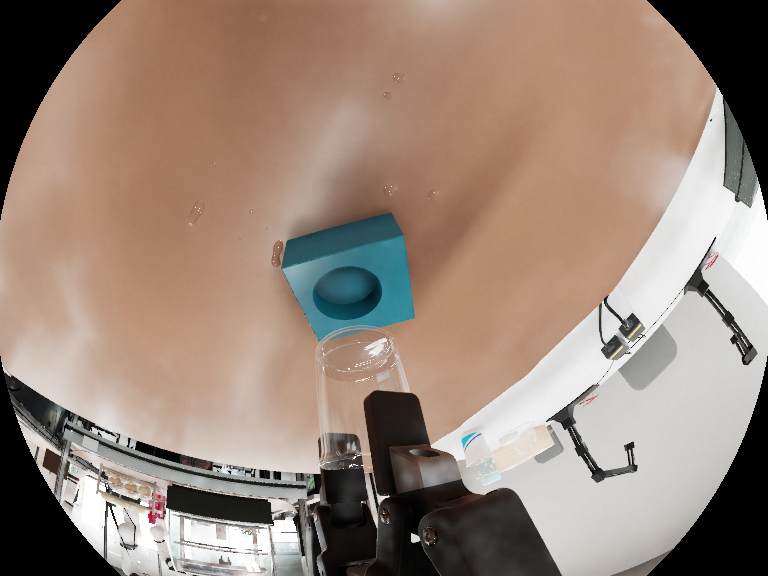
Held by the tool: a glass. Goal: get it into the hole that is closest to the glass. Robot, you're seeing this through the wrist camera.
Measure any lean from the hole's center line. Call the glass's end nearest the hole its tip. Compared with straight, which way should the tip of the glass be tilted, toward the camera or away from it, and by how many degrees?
Away from the camera, 6.1°

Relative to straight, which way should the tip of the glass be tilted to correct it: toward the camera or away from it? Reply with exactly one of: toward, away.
away

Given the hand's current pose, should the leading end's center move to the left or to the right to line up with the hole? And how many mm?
0.0 mm
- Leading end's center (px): [355, 346]
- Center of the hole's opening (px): [347, 295]
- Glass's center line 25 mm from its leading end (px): [362, 389]
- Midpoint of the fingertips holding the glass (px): [358, 412]
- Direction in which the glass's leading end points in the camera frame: [-0.18, -0.71, 0.68]
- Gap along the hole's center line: 41.3 mm
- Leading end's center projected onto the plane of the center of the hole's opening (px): [347, 295]
